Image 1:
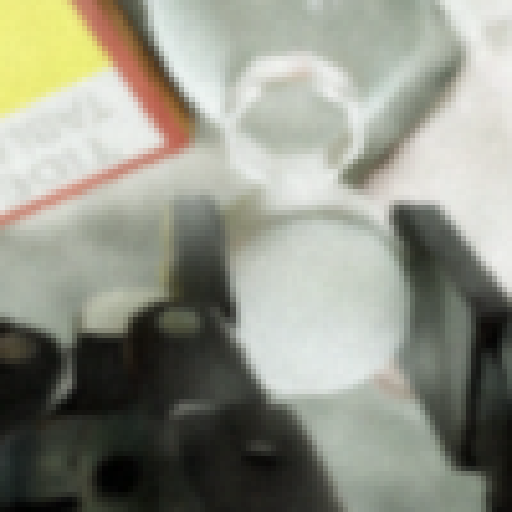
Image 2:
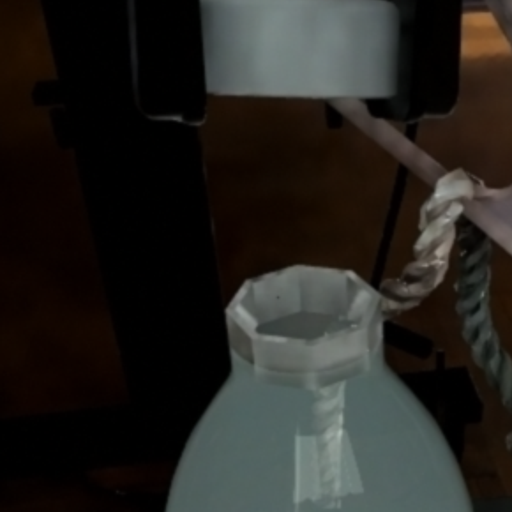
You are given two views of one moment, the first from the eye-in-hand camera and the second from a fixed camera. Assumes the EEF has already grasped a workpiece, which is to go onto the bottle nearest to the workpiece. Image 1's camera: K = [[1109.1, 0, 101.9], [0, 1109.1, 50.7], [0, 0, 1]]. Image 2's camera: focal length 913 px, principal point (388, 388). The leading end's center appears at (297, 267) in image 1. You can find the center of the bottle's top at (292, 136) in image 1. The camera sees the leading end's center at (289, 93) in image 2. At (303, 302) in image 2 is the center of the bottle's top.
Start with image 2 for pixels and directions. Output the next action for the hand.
Tilt the workpiece's back end 4 degrees left and 17 degrees toward the camera, pivoting on its leading end. Then guide it straight on.
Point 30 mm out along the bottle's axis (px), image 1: (295, 250)
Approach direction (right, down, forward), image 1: [0.13, -0.51, 0.85]
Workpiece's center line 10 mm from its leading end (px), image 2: (289, 14)
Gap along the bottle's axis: 33.3 mm
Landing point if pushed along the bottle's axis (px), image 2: (306, 303)
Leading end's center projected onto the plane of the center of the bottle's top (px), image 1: (294, 138)
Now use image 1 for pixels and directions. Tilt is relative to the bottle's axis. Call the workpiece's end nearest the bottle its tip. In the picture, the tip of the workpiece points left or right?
left
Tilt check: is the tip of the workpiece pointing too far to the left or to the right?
left
